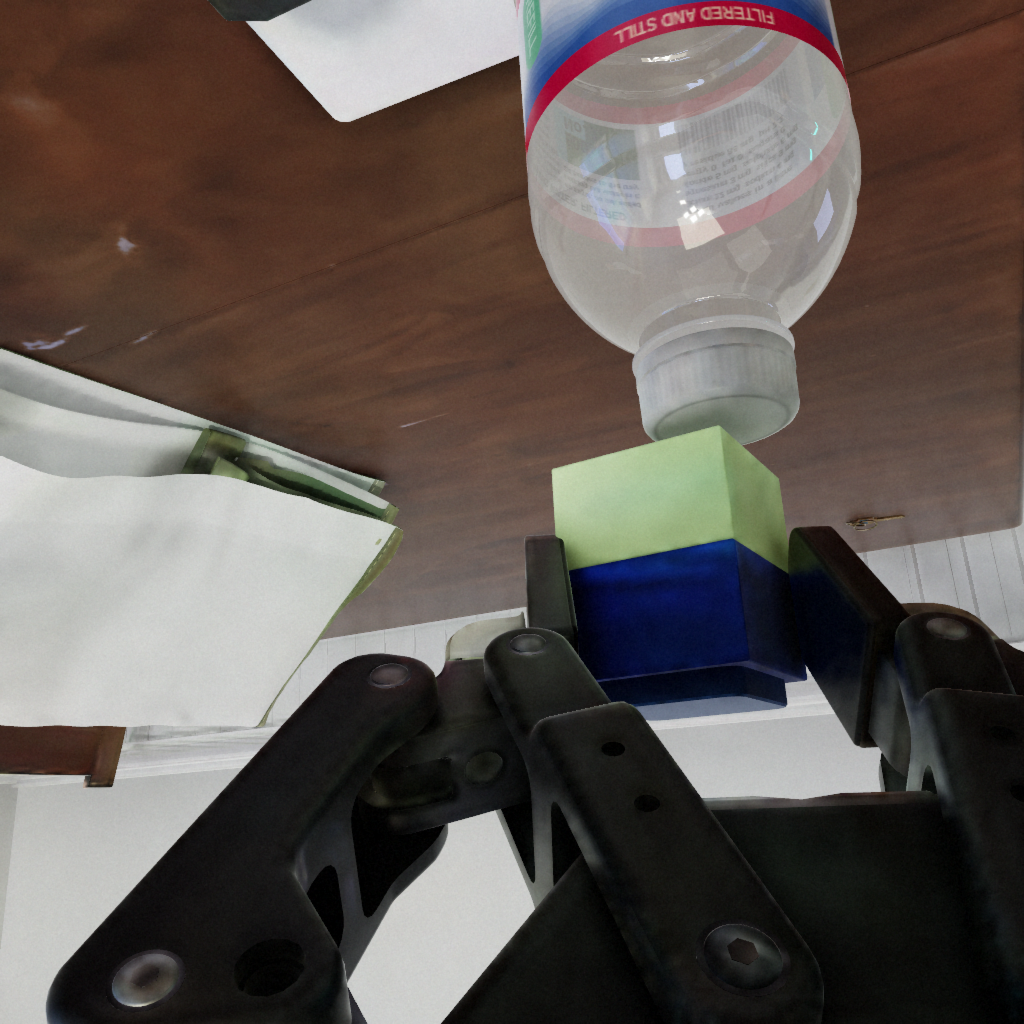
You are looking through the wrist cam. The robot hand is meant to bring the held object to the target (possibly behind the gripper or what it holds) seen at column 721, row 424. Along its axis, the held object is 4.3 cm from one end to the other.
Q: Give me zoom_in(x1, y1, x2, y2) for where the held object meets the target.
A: zoom_in(440, 320, 920, 800)
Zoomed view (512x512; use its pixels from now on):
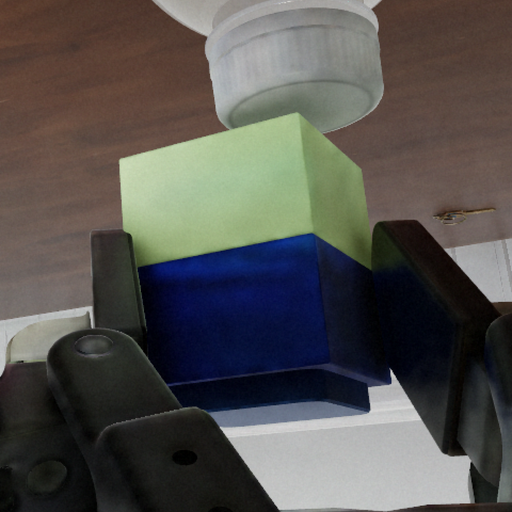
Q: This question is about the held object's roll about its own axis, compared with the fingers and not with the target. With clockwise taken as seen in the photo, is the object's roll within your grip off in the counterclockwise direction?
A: Yes
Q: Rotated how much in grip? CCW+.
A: +32°
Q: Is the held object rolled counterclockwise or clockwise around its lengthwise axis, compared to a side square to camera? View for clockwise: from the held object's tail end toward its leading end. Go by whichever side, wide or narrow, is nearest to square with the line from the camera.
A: Counterclockwise
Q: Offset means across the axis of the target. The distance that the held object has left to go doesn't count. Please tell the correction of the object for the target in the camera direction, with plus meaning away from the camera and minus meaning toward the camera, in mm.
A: -5.2 mm
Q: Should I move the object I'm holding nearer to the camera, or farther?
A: I should move it nearer.
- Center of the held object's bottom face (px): [243, 163]
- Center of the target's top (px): [300, 111]
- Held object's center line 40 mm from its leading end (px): [267, 396]
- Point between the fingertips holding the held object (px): [247, 272]
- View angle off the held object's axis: 70°
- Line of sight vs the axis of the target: 68°
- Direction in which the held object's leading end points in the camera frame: [-0.04, -0.95, 0.32]
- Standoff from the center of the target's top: 6.0 mm
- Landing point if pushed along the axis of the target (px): [239, 131]
